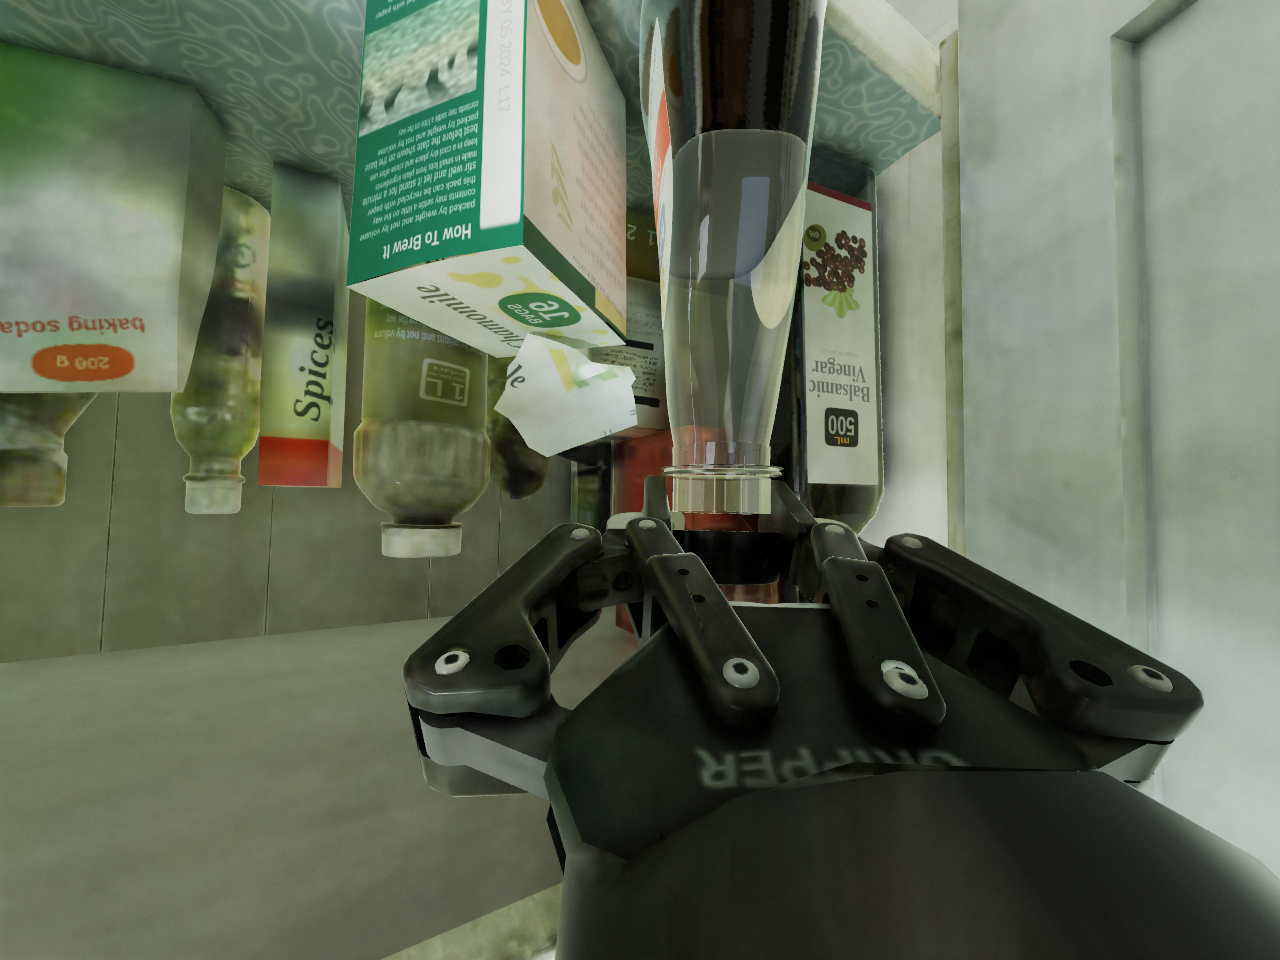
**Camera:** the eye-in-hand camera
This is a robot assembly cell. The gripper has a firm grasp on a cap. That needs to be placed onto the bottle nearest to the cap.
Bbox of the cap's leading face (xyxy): [659, 529, 780, 533]
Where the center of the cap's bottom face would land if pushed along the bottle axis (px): (718, 512)
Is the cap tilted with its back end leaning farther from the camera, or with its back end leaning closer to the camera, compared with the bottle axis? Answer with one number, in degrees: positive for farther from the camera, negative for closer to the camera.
-4
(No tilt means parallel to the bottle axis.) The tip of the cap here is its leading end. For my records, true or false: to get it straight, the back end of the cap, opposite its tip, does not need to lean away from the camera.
False
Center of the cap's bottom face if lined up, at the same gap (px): (719, 529)
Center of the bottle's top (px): (719, 512)
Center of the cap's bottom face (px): (718, 531)
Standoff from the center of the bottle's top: 6.3 mm
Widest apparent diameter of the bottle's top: 97 px
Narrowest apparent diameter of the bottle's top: 3 px
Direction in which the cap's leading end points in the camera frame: [0.03, -0.99, 0.12]
